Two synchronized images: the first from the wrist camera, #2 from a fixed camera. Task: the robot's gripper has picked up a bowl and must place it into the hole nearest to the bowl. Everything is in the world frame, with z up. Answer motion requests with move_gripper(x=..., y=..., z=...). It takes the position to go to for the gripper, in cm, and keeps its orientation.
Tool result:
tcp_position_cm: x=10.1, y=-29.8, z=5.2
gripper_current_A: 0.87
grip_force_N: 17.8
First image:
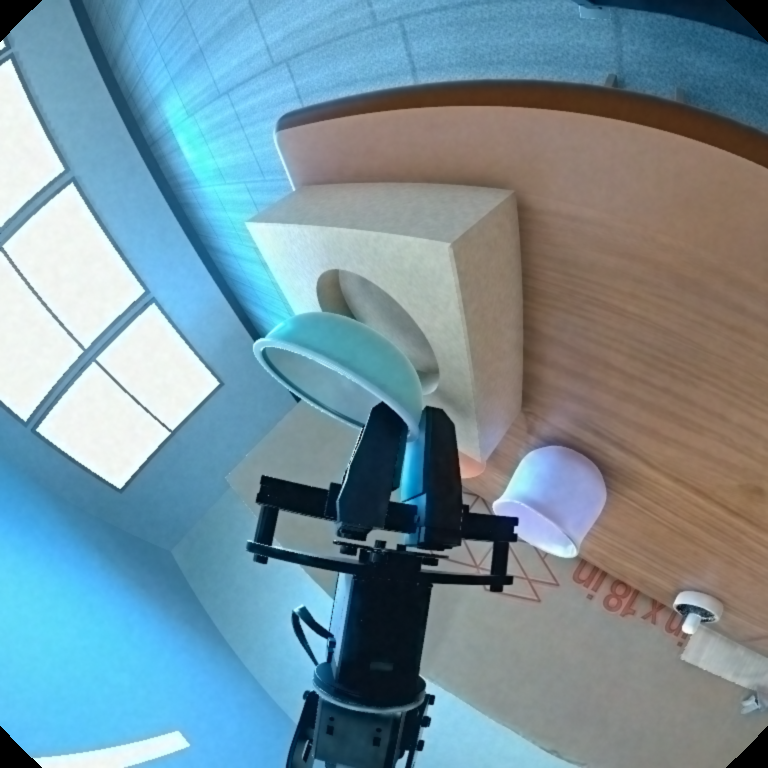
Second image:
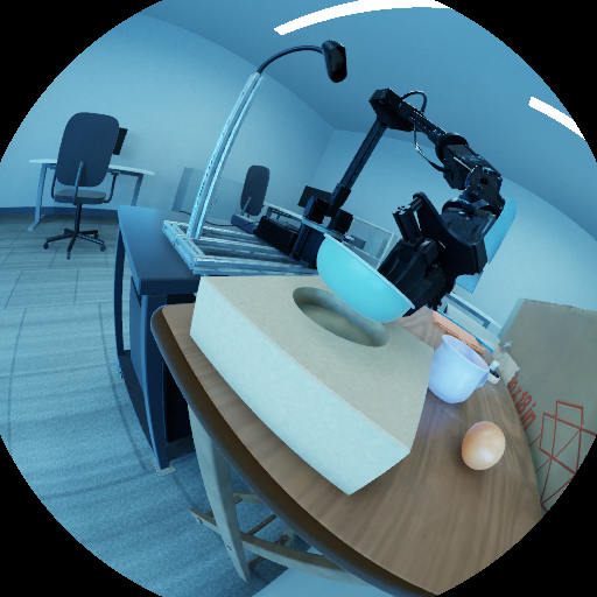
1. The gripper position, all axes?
x=10.1, y=-29.8, z=5.2

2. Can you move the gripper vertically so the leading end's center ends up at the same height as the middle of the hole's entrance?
move_gripper(x=10.1, y=-29.8, z=4.3)

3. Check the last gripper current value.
0.87 A
